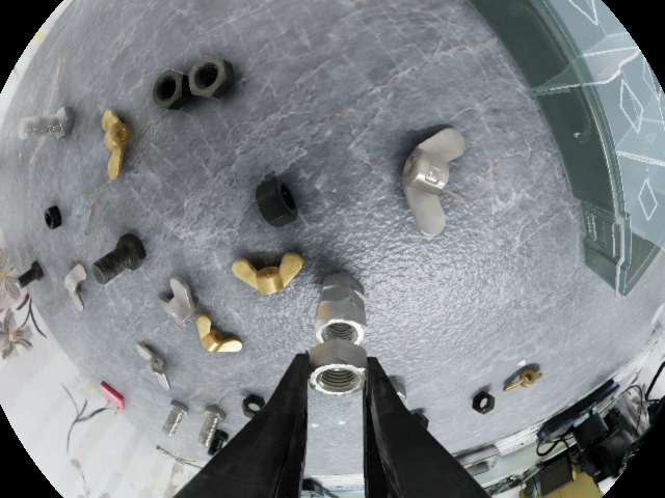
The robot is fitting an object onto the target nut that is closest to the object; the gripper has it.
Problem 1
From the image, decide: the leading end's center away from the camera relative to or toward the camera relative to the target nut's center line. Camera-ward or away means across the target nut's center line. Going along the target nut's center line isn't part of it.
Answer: Away
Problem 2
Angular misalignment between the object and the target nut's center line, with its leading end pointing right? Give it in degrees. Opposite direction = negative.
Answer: -1
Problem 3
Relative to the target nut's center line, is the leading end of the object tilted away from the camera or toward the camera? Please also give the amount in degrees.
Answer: 0 degrees
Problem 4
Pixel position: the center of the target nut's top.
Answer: (339, 336)
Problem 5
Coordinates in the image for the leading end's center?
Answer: (338, 357)
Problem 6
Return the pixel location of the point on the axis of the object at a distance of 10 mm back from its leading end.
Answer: (337, 375)
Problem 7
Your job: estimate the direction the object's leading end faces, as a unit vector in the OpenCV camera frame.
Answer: [0.02, -0.40, 0.92]
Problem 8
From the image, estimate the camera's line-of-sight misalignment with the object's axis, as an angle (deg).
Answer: 48 degrees
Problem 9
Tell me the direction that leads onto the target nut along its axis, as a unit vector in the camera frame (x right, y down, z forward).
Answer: [0.05, -0.40, 0.91]
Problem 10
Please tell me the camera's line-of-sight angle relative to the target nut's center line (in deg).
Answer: 43 degrees
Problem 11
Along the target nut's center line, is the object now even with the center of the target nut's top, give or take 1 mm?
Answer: No
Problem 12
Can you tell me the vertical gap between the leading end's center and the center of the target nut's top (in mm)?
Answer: 12 mm
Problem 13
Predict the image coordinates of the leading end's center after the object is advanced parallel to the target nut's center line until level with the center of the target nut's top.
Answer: (338, 338)
